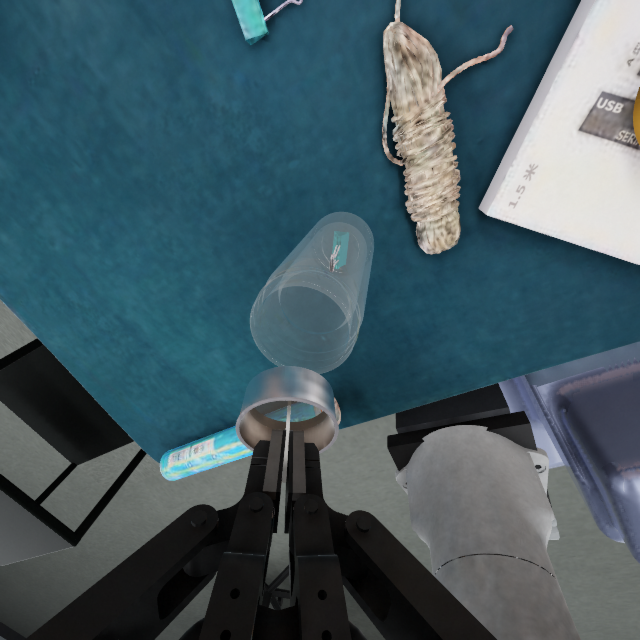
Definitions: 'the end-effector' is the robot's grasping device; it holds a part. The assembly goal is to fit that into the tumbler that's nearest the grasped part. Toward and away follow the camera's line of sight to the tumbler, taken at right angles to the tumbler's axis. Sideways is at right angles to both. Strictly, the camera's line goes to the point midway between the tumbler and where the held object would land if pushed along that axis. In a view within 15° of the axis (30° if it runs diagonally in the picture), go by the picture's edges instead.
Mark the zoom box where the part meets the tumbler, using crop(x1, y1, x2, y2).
crop(150, 180, 480, 510)
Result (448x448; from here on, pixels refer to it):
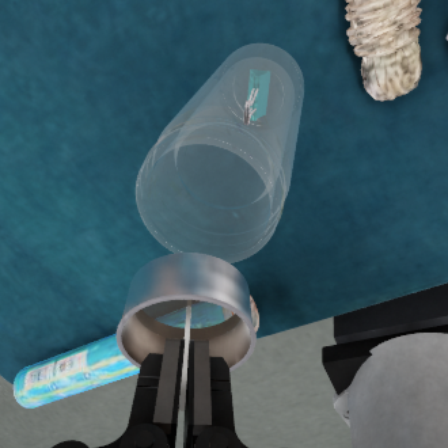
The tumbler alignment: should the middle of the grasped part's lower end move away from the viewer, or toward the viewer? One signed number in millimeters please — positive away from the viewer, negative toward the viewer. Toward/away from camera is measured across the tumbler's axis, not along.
-26.6
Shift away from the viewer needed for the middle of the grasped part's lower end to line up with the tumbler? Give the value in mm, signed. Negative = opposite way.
-26.6
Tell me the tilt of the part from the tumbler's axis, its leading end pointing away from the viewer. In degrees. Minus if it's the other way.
-4.8
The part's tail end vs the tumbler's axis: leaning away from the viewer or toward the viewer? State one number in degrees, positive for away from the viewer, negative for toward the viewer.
4.8
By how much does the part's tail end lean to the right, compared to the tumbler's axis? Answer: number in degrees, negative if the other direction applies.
13.8
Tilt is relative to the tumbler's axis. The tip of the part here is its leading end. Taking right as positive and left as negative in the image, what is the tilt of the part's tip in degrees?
-13.8°
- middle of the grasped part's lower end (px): [189, 294]
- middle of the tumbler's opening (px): [205, 205]
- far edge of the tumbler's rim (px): [185, 253]
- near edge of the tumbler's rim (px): [227, 150]
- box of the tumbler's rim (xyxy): [142, 144, 270, 259]
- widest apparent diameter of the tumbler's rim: 130 px
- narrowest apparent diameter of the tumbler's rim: 109 px
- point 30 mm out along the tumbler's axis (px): [186, 246]
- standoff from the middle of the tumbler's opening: 23.8 mm
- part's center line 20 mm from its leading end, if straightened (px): [175, 331]
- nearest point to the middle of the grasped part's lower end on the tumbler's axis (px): [190, 236]
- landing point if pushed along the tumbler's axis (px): [203, 259]
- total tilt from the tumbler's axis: 14.6°
